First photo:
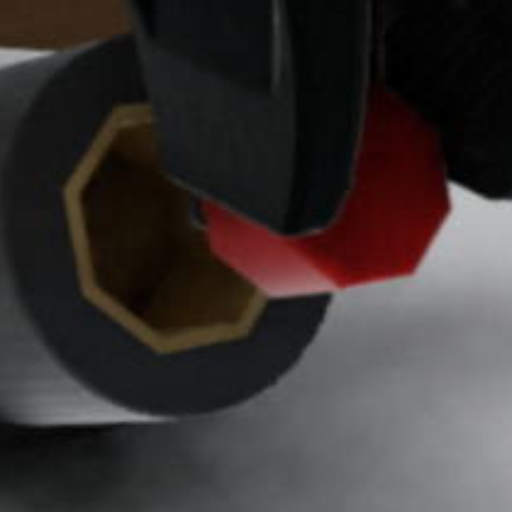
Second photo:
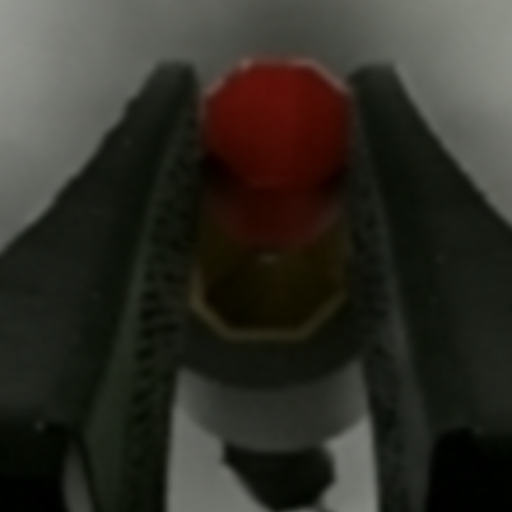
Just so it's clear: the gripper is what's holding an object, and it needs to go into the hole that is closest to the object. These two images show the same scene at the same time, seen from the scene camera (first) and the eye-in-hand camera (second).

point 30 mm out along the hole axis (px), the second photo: (249, 144)
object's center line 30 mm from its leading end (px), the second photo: (279, 141)
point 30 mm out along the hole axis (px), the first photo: (360, 195)
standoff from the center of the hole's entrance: 2.4 mm
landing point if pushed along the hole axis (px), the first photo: (176, 215)
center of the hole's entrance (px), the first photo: (182, 223)
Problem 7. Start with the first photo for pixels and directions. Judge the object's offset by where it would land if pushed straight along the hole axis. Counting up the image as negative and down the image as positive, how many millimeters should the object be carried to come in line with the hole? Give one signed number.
+0.8 mm
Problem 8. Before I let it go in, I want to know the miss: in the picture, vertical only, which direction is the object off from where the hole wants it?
Up
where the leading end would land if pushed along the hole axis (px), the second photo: (268, 263)
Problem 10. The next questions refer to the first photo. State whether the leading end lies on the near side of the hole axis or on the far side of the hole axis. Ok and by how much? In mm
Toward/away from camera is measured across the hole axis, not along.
near side, 0.4 mm
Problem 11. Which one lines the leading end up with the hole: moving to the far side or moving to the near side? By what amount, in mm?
far side, 0.4 mm
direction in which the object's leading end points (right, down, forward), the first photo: [-0.57, 0.04, 0.82]
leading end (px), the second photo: (267, 255)
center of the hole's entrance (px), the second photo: (265, 258)
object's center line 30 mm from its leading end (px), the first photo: (341, 188)
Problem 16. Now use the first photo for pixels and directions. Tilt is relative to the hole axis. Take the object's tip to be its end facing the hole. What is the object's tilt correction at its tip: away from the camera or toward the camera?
The tip needs 5.8° toward the camera.
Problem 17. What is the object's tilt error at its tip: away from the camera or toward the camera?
The tip is off by 5.8° away from the camera.
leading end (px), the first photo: (189, 213)
